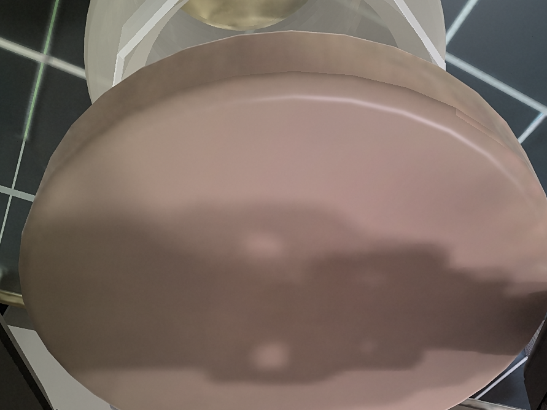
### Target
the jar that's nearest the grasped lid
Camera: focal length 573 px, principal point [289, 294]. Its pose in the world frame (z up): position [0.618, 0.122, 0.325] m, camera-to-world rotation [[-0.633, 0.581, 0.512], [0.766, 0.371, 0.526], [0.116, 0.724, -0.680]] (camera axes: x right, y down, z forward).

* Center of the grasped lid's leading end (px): [289, 266]
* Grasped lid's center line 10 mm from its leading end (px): [290, 299]
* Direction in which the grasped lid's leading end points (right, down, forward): [-0.03, -0.73, 0.68]

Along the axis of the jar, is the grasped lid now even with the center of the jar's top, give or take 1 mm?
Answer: No
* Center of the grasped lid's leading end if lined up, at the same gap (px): [293, 205]
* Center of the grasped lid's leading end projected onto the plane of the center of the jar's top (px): [278, 203]

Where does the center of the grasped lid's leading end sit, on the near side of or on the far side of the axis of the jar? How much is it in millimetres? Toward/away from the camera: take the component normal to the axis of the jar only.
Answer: 17.1 mm to the far side

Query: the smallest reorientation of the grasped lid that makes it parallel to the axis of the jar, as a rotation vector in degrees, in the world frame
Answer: [-4, -4, 0]

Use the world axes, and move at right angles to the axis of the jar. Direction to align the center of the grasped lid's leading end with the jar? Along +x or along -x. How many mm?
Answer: 13.9 mm -x

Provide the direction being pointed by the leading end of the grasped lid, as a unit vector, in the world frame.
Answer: [-0.06, 0.06, -1.00]

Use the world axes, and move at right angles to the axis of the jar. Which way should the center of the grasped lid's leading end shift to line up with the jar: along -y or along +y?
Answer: -y

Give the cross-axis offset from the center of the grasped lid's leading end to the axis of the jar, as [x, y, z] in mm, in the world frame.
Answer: [-13.9, -10.4, 0.0]

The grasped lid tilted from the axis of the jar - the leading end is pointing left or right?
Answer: Right

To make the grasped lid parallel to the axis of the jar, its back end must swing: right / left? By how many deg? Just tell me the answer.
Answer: 5° right
